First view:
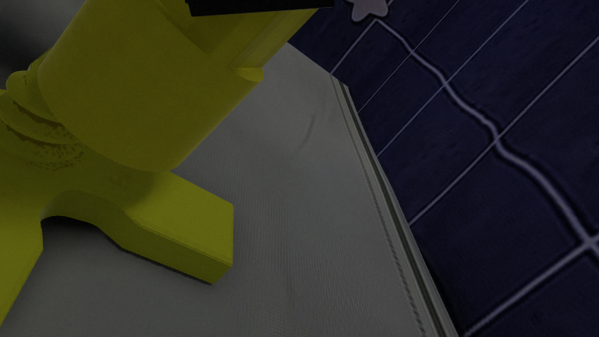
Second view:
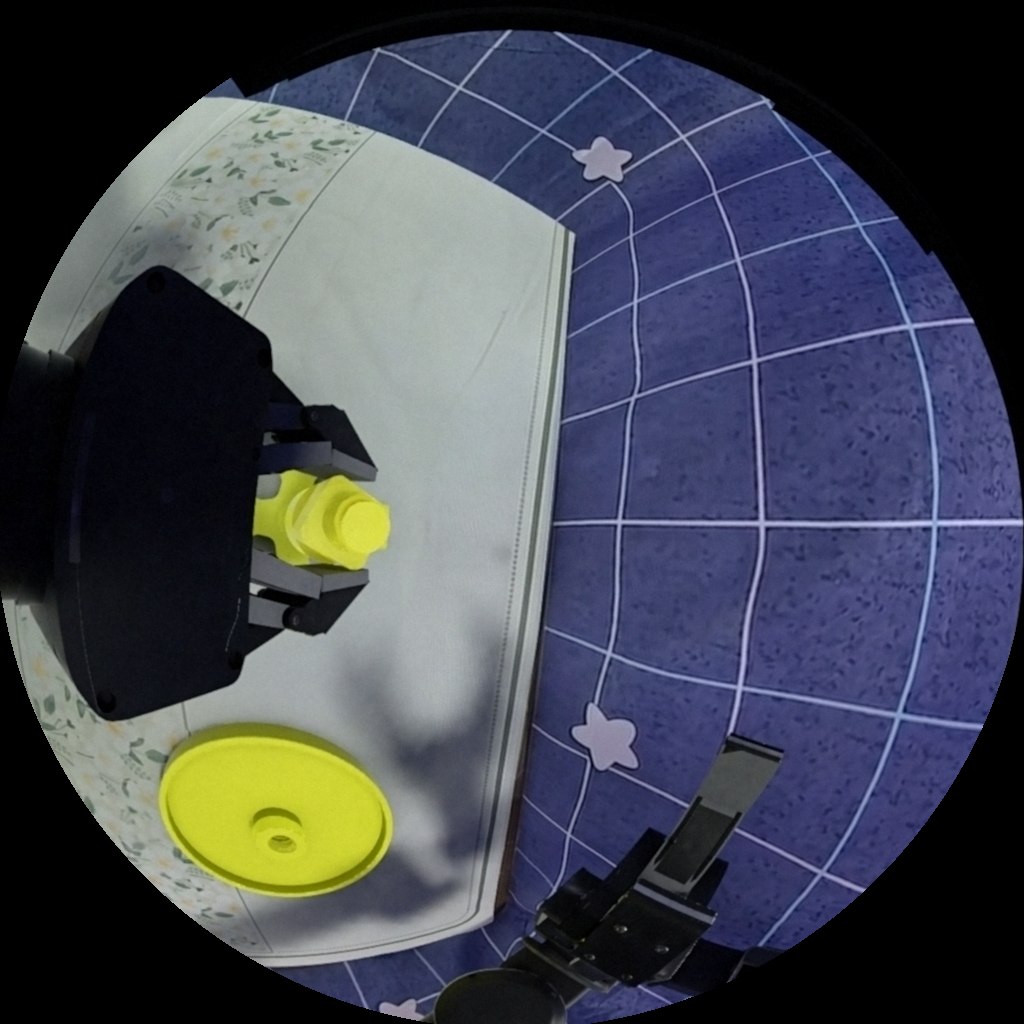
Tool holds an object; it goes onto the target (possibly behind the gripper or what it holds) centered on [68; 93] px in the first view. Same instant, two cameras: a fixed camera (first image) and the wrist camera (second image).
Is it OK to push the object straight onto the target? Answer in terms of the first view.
Not yet. Tilt the object's tail end 6° left, pivoting on its leading end. Move the object 12.6 mm left. Then guide it straight on.
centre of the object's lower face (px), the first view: (120, 113)
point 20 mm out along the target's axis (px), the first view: (103, 31)
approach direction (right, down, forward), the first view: [-0.64, 0.68, 0.37]
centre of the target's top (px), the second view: (297, 520)
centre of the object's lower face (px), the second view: (318, 522)
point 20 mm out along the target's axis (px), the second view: (298, 520)
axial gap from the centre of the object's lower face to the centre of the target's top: 2.4 mm
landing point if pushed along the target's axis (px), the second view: (317, 522)
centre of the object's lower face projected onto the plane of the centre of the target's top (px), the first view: (116, 119)
